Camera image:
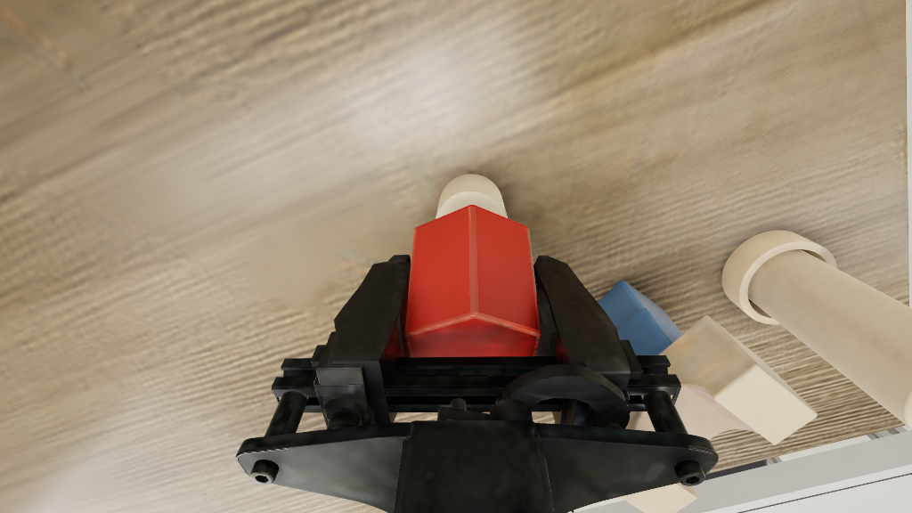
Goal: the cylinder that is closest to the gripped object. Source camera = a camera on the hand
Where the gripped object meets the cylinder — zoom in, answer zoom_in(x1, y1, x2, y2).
zoom_in(330, 120, 610, 400)
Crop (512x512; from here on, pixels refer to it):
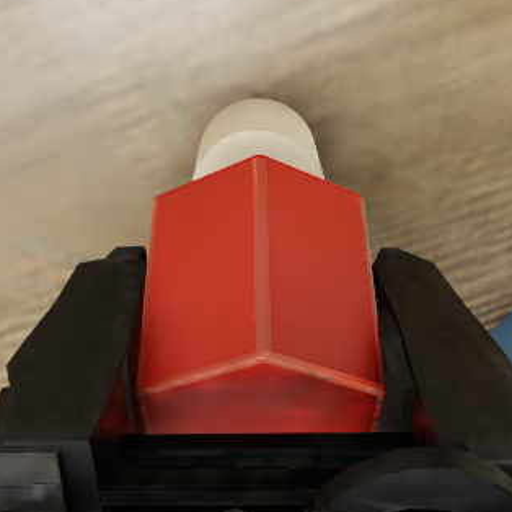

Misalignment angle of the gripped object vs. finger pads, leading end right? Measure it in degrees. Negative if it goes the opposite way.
0

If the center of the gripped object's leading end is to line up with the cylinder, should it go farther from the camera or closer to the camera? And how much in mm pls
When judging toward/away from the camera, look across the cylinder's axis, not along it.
2 mm closer

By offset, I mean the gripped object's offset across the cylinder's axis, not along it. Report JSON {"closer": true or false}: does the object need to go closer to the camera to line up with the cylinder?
{"closer": true}

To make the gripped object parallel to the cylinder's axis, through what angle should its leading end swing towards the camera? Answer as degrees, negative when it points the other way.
-31

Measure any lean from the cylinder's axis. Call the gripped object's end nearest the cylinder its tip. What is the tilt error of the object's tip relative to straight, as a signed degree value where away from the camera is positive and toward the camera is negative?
-31°
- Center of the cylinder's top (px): x=258, y=195
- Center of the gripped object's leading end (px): x=258, y=231
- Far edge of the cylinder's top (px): x=259, y=258
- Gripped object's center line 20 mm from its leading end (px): x=259, y=320
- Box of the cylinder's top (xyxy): [190, 129, 326, 256]
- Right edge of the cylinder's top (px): x=327, y=193
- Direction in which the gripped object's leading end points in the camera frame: [0.01, -0.80, 0.59]
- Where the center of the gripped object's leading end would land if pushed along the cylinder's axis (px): x=257, y=202
